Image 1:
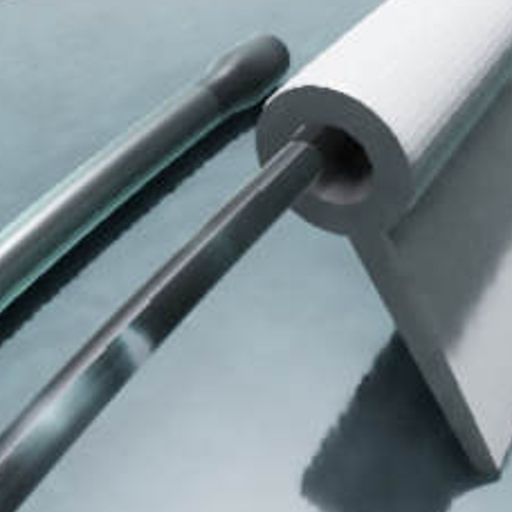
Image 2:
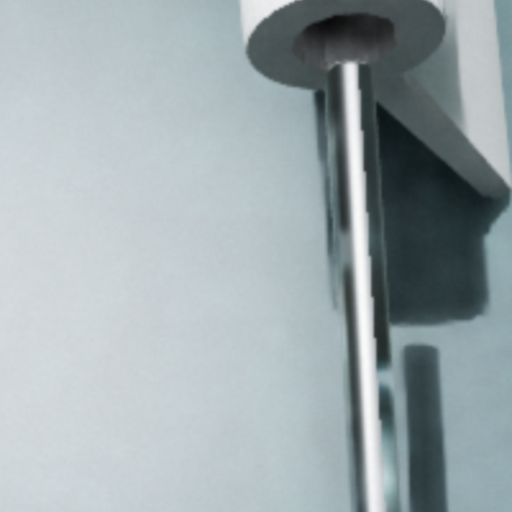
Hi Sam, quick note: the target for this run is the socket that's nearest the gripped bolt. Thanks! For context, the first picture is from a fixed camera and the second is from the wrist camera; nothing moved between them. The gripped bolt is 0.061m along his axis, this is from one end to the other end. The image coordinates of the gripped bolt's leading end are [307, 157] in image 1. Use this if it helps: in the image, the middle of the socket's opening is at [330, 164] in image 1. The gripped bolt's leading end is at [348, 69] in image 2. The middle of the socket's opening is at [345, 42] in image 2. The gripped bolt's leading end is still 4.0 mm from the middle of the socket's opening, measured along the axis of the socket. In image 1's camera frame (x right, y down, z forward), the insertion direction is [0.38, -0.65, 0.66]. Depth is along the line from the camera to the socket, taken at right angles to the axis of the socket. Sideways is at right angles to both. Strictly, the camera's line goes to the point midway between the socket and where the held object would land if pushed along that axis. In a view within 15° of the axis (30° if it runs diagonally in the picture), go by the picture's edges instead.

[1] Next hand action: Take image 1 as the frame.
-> Move the gripped bolt 2.1 mm right and 2.4 mm to the far side. Then guide it straight in.

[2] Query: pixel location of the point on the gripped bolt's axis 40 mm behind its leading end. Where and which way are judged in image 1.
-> [13, 466]

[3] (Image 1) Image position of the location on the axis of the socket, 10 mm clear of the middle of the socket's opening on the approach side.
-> [279, 220]

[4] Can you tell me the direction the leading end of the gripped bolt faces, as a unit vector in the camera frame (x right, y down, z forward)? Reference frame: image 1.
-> [0.41, -0.64, 0.65]

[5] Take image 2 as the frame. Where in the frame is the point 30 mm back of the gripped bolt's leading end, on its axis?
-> [369, 411]

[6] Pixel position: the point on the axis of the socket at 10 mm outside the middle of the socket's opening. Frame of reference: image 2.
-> [356, 152]

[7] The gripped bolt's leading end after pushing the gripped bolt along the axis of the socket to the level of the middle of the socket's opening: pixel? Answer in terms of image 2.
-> [344, 23]

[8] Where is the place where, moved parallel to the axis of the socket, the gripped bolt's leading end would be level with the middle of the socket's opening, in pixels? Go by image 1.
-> [327, 137]
